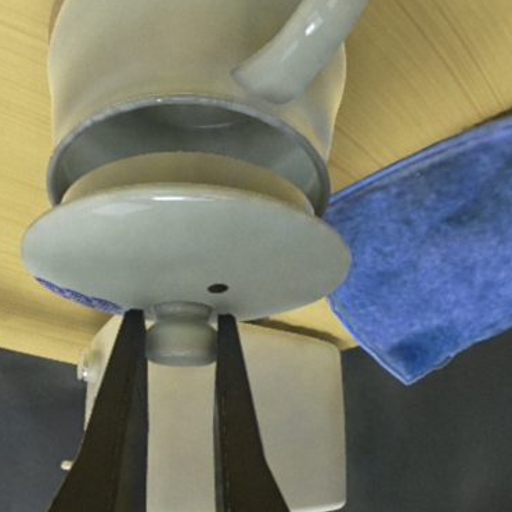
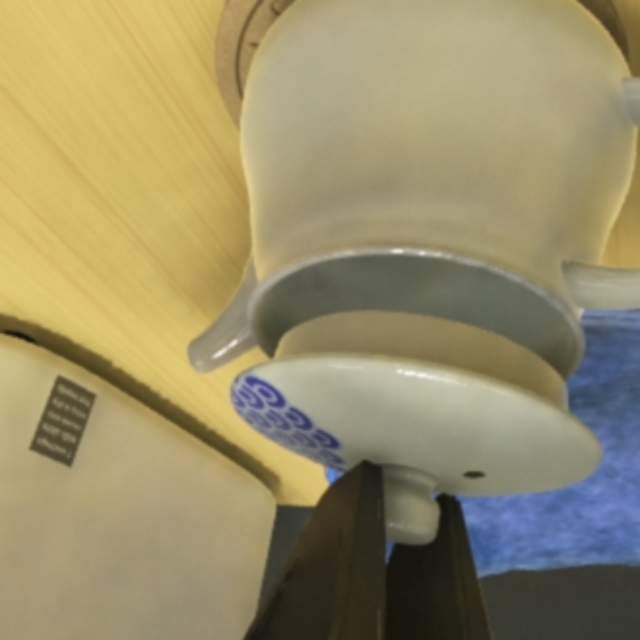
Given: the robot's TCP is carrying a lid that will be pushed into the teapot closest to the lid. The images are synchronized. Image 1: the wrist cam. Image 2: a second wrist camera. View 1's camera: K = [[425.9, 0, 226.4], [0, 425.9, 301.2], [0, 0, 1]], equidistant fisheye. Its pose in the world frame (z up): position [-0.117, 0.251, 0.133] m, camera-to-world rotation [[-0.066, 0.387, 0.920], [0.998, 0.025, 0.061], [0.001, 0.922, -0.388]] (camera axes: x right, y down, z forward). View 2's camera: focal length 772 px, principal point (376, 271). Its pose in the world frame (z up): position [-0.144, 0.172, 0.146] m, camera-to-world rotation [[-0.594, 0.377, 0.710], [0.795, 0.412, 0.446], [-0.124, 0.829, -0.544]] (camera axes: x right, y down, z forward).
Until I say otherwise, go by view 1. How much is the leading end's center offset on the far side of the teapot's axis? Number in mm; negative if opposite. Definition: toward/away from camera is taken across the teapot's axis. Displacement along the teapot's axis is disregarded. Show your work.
View 1: leading end at (187, 225), teapot at (186, 206)
View 2: leading end at (420, 375), teapot at (412, 346)
Let g be the gap along the axis, d the offset away from view 1's camera, and s the offset to the right in view 1
s ≈ 0.2 mm
In view 1 it looks 3.8 mm out along the axis: 0.81 g + 0.58 d = 3.8
In view 2 it looks 2.0 mm across the axis (right is positive): -0.63 d + 0.78 s = 2.0
Solving: g = 6.8 mm, d = -2.9 mm
Answer: -2.9
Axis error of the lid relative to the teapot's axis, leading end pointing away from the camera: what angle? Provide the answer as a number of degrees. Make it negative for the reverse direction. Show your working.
If it were straight, the lid would be seen about 57° from end-on
It's seen about 62° from end-on
Its rear end leans 62 - 57 = 5° away from the camera, so its leading end points towards the camera
Answer: -5
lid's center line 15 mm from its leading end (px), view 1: (183, 294)
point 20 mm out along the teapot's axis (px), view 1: (182, 290)
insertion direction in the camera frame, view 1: [0.00, -0.92, 0.39]
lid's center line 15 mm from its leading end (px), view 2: (406, 457)
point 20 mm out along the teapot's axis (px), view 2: (400, 449)
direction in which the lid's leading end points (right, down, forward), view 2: [0.18, -0.86, 0.48]
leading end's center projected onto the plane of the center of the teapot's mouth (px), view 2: (423, 342)
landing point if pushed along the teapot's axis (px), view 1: (188, 199)
